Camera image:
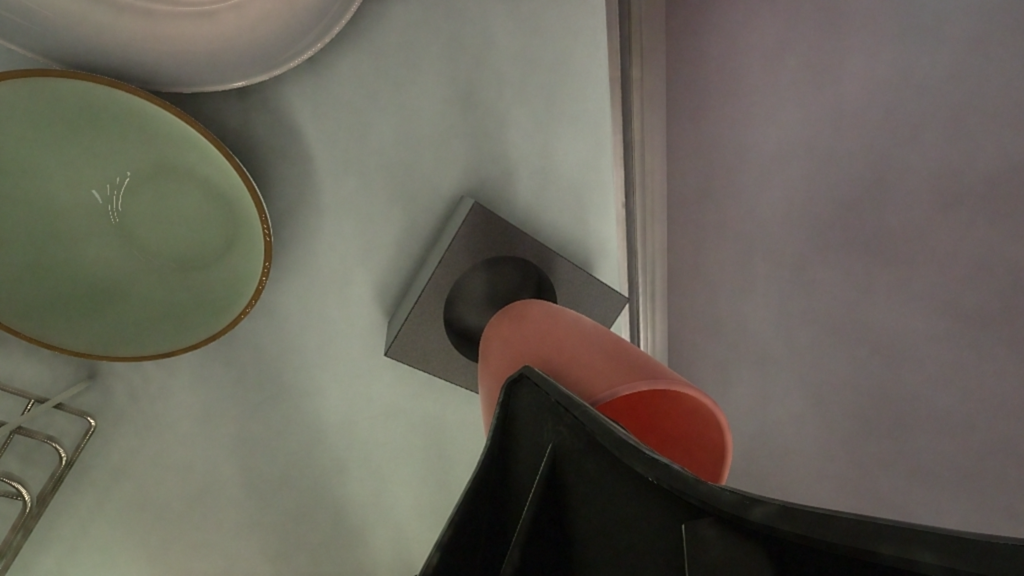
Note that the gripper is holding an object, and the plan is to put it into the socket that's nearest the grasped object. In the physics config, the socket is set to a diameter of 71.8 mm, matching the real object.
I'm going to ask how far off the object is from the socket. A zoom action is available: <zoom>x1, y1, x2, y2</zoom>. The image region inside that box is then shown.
<zoom>380, 170, 640, 430</zoom>
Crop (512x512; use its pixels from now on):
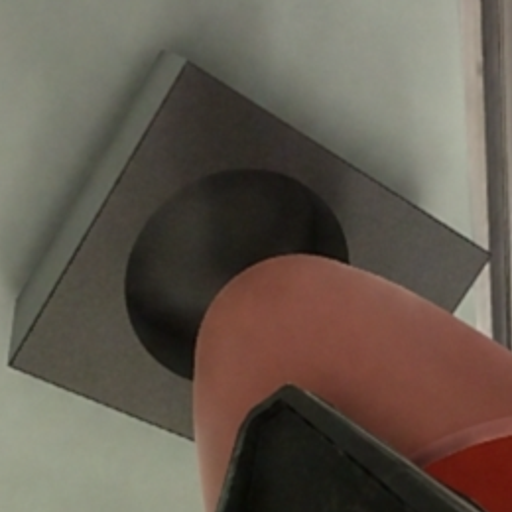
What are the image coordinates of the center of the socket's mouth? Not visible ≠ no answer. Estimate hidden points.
(241, 282)
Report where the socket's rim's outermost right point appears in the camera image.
(349, 271)
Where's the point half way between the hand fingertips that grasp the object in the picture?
(332, 399)
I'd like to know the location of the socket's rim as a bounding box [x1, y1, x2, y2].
[124, 168, 349, 385]
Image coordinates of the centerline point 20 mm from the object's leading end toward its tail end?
(309, 372)
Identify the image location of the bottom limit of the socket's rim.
(242, 385)
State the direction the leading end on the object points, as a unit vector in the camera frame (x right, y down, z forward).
[-0.26, -0.30, 0.92]
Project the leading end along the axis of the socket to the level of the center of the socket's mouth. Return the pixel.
(267, 311)
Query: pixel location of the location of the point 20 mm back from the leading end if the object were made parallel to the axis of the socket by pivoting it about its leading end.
(309, 372)
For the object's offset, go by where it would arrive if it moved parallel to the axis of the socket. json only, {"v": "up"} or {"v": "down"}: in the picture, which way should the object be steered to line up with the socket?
{"v": "up"}
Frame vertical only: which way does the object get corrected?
Toward the top
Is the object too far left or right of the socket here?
right
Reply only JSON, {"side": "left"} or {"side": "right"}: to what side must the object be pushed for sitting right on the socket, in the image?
{"side": "left"}
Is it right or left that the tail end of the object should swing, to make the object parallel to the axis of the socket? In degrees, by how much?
0.0°
